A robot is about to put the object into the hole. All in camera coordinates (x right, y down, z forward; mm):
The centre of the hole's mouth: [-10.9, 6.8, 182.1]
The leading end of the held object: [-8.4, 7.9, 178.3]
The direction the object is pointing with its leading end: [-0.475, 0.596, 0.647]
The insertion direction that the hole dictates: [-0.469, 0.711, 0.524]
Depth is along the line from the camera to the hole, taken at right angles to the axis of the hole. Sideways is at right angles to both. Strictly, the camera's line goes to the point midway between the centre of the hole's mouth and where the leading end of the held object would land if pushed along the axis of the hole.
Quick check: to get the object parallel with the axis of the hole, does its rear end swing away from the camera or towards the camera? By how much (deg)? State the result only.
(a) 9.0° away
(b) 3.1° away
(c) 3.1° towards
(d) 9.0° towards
a
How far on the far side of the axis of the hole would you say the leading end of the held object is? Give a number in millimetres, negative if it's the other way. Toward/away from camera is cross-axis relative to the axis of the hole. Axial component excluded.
-3
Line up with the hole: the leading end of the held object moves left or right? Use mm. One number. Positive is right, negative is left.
-3
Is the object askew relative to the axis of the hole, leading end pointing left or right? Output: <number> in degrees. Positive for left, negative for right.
3.6
